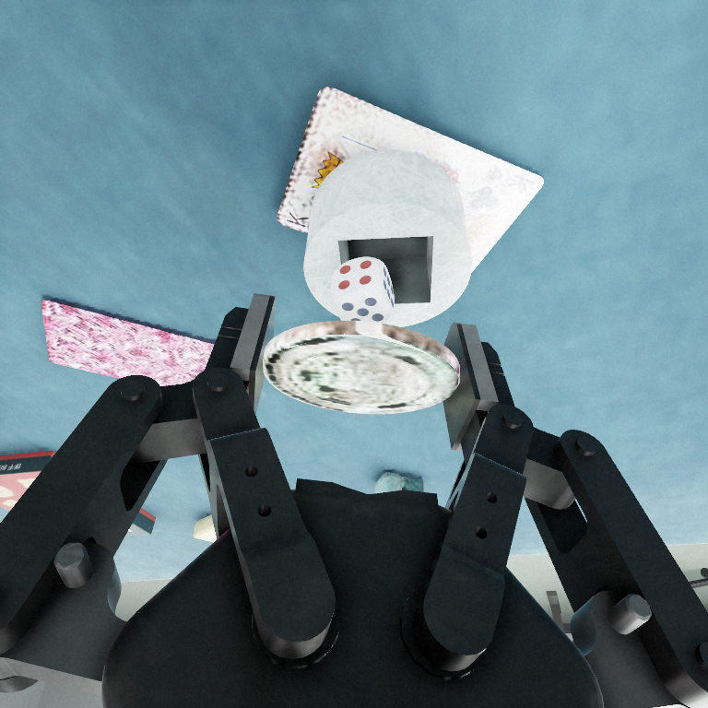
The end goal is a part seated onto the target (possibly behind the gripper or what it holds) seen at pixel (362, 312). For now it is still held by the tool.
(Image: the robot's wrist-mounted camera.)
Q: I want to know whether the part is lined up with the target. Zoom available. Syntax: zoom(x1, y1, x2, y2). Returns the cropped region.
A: zoom(220, 180, 540, 500)
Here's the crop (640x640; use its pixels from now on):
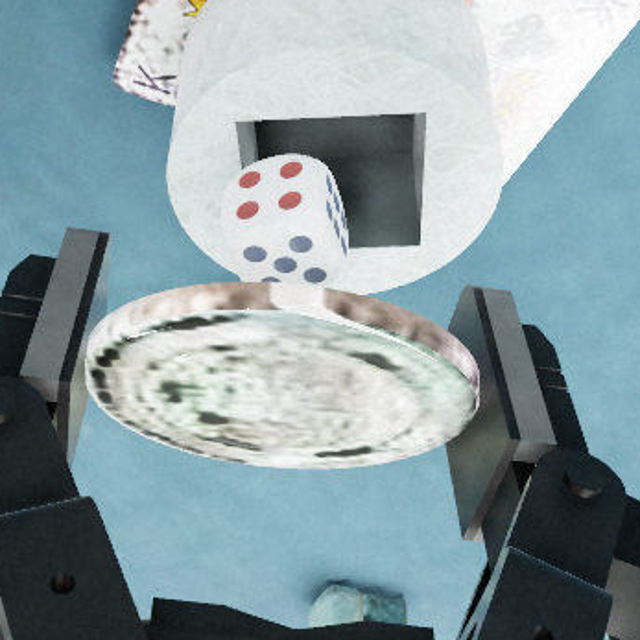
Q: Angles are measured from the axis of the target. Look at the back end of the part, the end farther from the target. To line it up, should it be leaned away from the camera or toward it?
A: Toward it
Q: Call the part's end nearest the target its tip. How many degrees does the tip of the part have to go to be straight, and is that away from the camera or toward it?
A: 11°, away from the camera
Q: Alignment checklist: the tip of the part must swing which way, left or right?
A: left
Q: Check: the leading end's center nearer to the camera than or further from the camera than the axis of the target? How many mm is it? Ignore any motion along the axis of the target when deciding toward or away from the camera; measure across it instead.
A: Further, 4.8 mm
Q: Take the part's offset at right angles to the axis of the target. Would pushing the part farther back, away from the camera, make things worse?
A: Yes
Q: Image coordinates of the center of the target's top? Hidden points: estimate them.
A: (285, 264)
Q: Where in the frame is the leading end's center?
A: (280, 380)
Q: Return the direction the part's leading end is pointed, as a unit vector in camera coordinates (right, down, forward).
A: [0.08, -0.89, 0.44]
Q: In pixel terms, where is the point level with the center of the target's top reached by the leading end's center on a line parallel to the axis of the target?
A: (284, 284)
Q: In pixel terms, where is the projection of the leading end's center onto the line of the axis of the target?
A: (281, 361)
